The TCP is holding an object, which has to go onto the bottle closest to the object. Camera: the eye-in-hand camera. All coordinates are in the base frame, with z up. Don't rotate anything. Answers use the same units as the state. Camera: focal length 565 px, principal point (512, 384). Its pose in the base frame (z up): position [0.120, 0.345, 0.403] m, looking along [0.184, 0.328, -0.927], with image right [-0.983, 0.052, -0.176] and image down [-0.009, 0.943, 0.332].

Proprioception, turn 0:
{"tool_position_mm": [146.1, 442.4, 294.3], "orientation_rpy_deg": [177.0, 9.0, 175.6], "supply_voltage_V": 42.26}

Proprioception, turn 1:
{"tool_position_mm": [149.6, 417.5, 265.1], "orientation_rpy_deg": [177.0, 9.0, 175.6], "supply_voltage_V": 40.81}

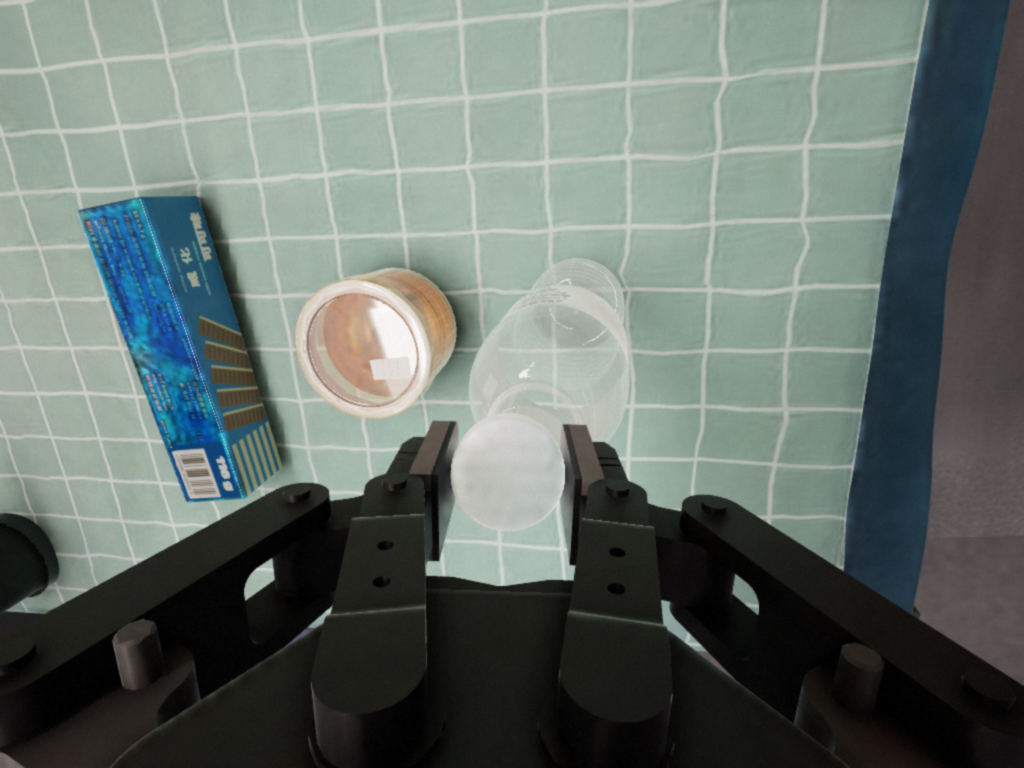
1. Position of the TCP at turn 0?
[146.1, 442.4, 294.3]

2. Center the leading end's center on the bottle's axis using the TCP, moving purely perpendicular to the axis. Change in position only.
[-4.4, -2.1, 0.0]
